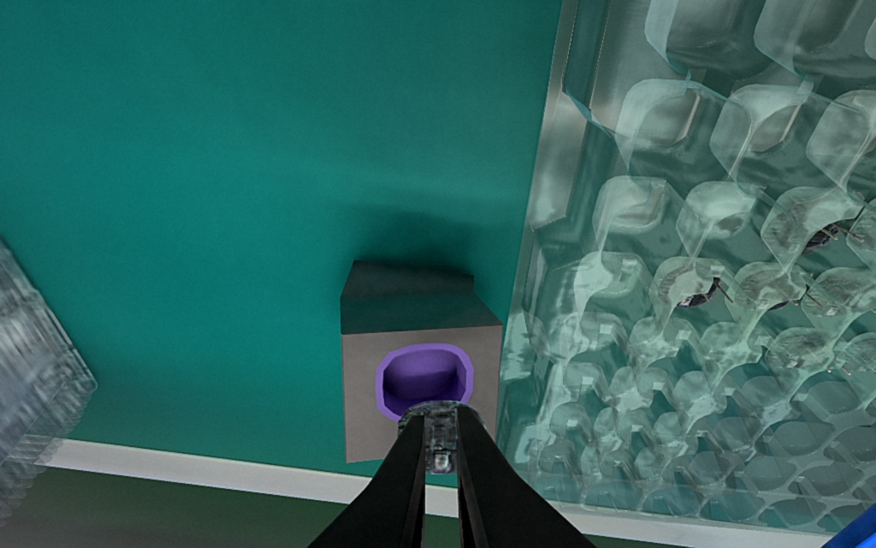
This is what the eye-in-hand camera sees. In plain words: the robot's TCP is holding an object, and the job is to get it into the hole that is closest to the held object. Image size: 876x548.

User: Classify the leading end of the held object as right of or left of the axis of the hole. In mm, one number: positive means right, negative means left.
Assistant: -0.8
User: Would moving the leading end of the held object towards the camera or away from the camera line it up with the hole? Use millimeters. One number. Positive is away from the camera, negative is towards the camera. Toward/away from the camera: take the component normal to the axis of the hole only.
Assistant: 0.4
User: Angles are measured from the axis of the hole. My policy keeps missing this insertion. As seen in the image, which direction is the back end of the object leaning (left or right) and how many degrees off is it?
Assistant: Left, 9 degrees
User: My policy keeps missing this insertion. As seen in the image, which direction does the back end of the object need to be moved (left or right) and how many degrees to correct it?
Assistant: Right, 9 degrees
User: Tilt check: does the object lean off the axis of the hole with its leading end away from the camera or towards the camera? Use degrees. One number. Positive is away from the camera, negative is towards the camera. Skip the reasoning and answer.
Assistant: 12
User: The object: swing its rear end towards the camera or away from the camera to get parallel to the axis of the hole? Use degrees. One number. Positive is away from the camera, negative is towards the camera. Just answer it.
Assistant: 12
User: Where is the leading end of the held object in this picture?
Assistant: [441, 437]
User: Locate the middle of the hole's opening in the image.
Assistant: [424, 384]
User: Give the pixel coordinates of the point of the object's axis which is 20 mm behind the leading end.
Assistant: [441, 478]
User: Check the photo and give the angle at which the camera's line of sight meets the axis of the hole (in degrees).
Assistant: 31°
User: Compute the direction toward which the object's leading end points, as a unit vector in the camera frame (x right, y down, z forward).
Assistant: [0.00, -0.13, 0.99]
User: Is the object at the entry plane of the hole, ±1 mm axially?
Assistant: no
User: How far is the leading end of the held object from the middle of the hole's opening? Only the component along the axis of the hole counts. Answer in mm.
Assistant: 29.3 mm
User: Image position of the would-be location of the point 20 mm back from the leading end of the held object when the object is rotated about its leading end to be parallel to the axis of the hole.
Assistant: [459, 488]
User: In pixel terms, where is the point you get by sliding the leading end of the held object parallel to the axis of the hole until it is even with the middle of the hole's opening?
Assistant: [422, 384]
